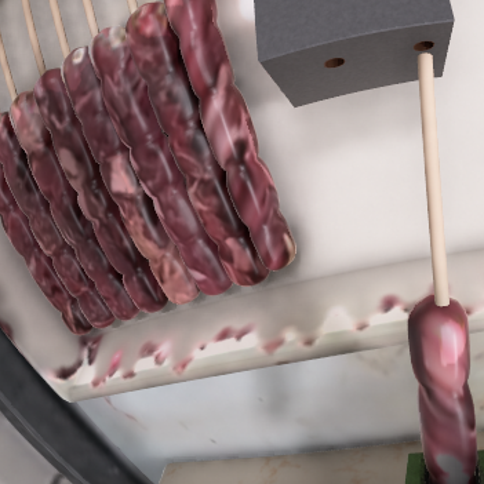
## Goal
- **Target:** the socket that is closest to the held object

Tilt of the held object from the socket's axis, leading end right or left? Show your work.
Leading end at (424, 55)
50 mm back along its center line: (436, 226)
If it were straight, that would be at (459, 222)
The difference has a component of 23.6 px left
At about 3.71 px/mm, that's 23.6 / 3.71 = 6.4 mm
Its back end leans asin(6.4 / 50) = 7° that way, so its leading end points right
So: Right
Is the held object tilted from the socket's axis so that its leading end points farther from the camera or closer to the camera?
Closer
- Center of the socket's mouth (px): (423, 46)
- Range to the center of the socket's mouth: 12.9 cm
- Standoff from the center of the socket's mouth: 3.1 mm
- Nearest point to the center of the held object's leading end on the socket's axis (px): (425, 54)
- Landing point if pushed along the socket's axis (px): (422, 46)
